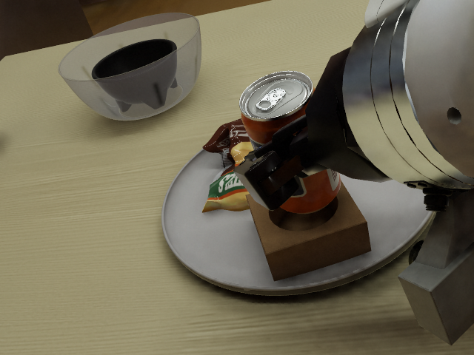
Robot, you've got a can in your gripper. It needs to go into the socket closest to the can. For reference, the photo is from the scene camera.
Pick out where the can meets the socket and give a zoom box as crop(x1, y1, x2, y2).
crop(180, 40, 430, 290)
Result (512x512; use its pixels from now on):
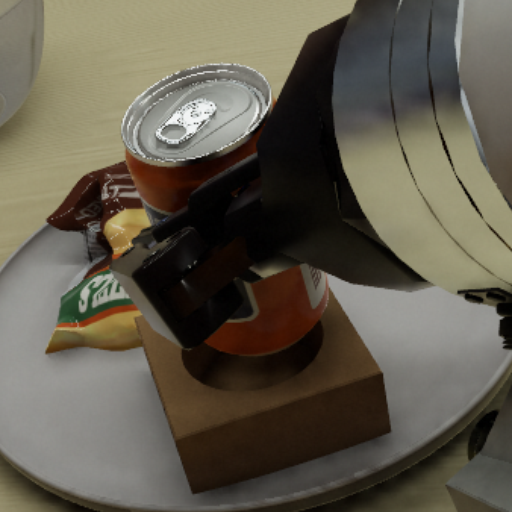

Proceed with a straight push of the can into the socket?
Not yet. Swing the can's tail end 4.0° right and 7.0° to the far side, pivoting on its lower end. Move the can 7.0 mm left and 8.1 mm to the near side. Then slide it straight in.

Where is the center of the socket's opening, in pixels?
(251, 341)

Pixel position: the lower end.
(262, 313)

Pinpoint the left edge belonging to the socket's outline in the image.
(181, 356)

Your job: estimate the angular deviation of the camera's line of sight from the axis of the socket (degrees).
50.0°

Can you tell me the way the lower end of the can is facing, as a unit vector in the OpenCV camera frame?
[0.31, 0.69, 0.66]

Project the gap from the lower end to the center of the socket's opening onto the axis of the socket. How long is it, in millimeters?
6.2 mm

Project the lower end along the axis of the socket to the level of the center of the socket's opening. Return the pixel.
(265, 325)

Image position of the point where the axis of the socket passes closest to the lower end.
(248, 329)
